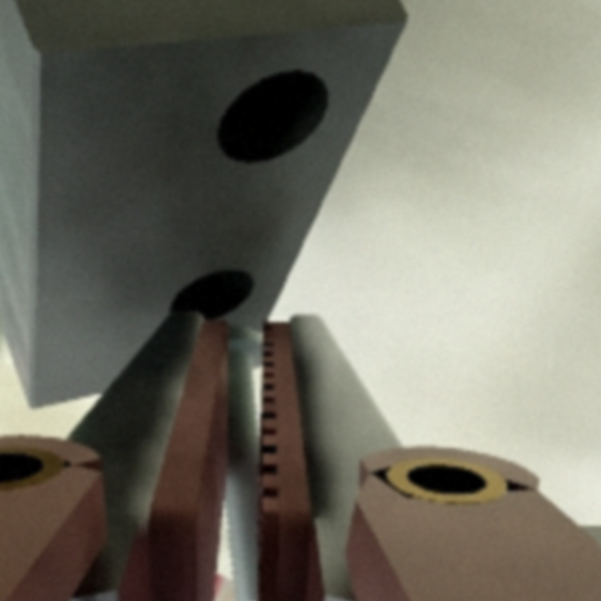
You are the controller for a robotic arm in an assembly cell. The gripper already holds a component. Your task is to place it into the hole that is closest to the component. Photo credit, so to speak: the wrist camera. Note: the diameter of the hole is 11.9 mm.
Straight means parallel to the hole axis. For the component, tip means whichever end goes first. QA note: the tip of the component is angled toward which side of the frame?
Right
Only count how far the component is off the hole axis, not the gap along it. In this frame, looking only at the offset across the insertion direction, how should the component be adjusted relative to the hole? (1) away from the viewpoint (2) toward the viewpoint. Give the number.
2
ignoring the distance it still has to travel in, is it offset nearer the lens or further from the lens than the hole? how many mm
further from the lens, 2.4 mm
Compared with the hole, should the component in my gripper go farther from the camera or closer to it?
It should go closer to the camera.
